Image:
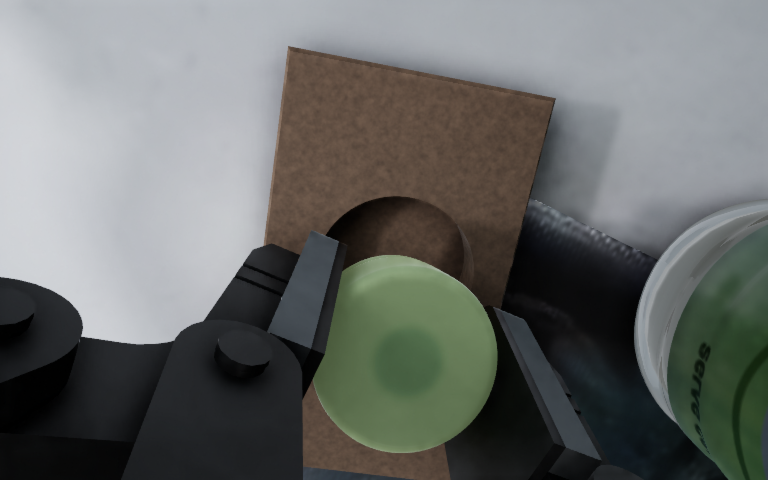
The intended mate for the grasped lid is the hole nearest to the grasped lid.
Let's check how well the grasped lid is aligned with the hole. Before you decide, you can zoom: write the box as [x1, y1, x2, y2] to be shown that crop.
[160, 50, 550, 440]
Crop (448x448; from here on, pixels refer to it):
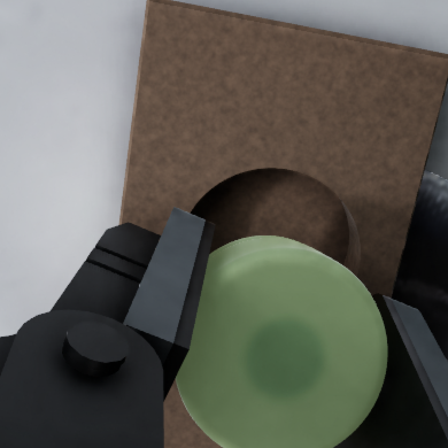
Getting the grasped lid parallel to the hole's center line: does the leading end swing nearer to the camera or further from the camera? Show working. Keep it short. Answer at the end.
Leading end at (264, 326)
10 mm back along its center line: (274, 343)
If it were straight, that would be at (268, 358)
The difference has a component of 13.2 px nearer to the camera
At about 6.31 px/mm, that's 13.2 / 6.31 = 2.1 mm
Its back end leans asin(2.1 / 10) = 12° that way, so its leading end points further from the camera
Final answer: nearer
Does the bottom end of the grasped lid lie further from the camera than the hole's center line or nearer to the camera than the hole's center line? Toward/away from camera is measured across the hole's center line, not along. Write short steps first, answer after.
Leading end at (264, 326), hole at (269, 258)
Gap along the axis ≈ 19.0 mm
Pushed straight in, it lands at (258, 281)
Its miss has a component of 21.1 px further from the camera
Scale that way ≈ 4.95 px/mm
Offset = 21.1 / 4.95 = 4.3 mm
Final answer: further
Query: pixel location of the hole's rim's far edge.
(282, 339)
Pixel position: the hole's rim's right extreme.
(360, 243)
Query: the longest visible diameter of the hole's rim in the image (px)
183 px
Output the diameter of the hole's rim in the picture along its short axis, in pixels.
171 px
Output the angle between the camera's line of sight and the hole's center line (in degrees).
20°
